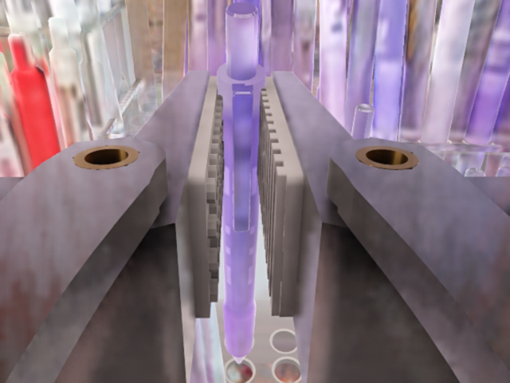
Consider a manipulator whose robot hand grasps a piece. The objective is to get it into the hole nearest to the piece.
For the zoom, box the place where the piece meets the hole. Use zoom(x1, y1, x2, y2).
zoom(190, 283, 290, 383)
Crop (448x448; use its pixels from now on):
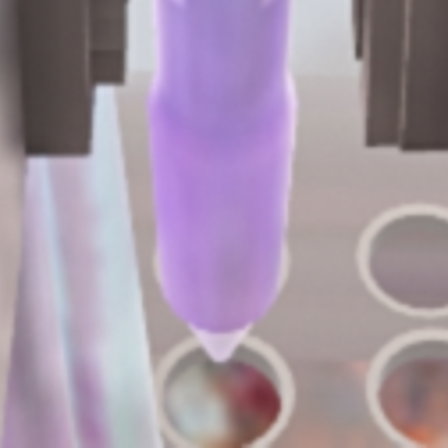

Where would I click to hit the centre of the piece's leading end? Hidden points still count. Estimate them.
(220, 355)

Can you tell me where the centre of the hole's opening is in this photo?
(222, 393)

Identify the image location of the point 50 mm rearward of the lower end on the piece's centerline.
(222, 58)

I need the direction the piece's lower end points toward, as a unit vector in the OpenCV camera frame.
[-0.03, 0.70, 0.71]

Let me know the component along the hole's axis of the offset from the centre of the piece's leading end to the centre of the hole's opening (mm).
10.2 mm

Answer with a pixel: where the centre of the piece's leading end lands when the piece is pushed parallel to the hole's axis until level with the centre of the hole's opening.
(219, 423)

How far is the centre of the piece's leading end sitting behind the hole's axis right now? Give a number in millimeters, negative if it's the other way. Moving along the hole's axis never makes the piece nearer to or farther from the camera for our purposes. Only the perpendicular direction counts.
-3.1

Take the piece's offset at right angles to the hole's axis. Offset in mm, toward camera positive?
3.1 mm

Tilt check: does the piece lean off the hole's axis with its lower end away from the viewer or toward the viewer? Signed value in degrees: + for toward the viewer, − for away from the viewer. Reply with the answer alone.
-11

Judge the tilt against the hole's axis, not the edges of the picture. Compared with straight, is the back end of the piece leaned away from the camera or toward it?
Toward the camera

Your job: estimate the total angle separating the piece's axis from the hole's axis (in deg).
11 degrees
